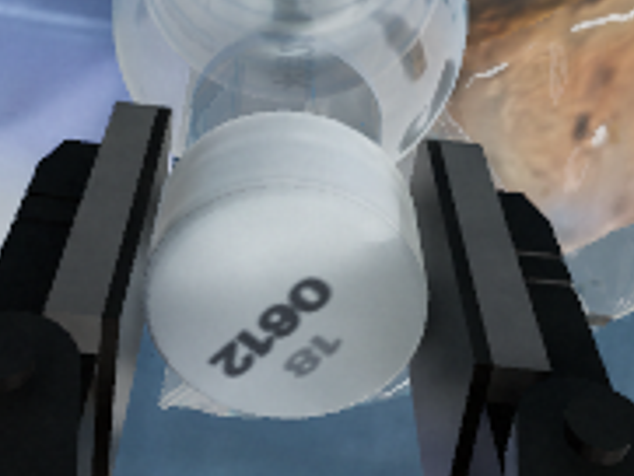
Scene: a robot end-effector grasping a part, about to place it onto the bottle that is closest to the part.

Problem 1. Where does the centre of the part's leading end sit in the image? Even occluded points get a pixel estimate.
(285, 216)

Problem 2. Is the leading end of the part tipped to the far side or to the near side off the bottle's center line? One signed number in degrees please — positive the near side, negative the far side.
0

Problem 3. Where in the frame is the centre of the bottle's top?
(283, 186)

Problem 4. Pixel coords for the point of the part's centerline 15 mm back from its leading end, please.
(284, 306)

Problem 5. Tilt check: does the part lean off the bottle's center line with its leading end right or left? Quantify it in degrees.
0°

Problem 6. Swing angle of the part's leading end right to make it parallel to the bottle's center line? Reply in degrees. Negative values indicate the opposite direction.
0

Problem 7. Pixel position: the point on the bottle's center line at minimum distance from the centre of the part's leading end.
(282, 200)

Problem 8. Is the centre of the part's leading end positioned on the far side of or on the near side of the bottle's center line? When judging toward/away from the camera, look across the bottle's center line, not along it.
Far side

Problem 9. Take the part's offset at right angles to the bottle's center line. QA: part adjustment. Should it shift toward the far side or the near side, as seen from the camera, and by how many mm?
Near side, 2.3 mm

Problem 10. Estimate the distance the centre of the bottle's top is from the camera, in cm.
13.0 cm

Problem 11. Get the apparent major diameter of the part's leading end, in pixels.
254 px

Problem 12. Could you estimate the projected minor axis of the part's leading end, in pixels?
212 px

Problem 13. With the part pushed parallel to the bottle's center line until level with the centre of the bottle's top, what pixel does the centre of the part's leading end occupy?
(285, 202)

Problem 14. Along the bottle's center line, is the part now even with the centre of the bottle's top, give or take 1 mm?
No

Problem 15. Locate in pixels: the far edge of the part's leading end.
(282, 319)

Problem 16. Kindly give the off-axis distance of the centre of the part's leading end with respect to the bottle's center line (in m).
0.0024 m
